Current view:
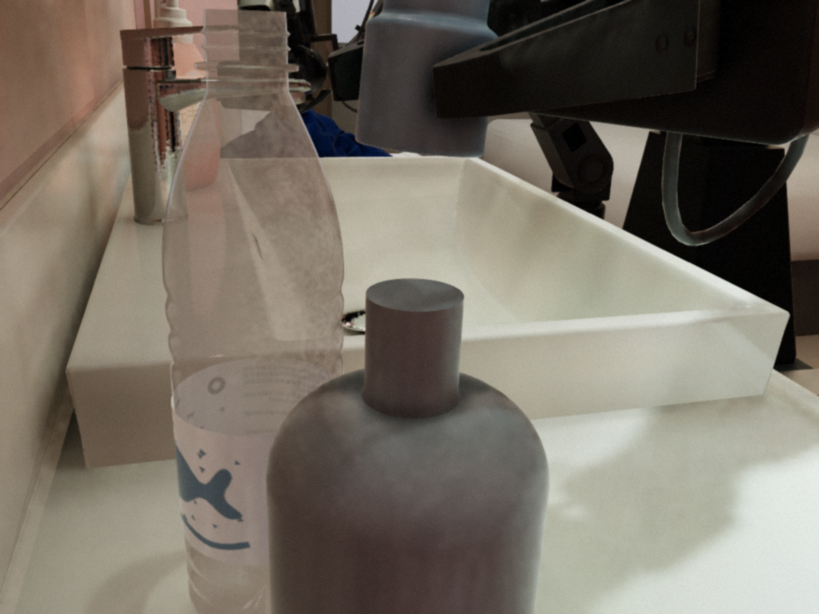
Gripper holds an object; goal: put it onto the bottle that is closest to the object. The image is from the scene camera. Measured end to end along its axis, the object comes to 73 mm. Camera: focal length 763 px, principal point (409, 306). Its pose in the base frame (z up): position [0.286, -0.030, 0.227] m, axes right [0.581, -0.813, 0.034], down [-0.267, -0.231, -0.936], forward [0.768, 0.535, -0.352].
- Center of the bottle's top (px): (414, 293)
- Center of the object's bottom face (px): (418, 149)
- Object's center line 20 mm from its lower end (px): (429, 58)
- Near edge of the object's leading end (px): (419, 154)
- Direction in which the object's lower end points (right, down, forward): [-0.12, 0.96, 0.27]
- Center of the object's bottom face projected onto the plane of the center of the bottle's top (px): (413, 288)
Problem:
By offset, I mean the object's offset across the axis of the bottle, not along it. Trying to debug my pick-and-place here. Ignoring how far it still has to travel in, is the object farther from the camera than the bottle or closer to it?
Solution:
Farther
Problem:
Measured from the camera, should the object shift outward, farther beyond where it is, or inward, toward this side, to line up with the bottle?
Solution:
Inward
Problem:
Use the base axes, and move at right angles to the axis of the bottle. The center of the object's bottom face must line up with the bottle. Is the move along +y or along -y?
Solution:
-y
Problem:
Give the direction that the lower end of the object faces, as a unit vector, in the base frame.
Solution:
[-0.12, 0.02, -0.99]
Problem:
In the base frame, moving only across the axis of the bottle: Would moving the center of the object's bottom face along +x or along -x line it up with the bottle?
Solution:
-x
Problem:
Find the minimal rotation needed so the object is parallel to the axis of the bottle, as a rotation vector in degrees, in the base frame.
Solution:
[-1, -7, 0]
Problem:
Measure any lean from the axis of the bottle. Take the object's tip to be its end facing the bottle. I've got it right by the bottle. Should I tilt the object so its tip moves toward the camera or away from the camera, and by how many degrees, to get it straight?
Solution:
Tip away from the camera, 5°
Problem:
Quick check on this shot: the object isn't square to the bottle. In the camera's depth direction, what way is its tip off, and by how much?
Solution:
Toward the camera, 5°
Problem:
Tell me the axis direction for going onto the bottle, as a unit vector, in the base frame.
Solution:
[0.00, 0.00, -1.00]
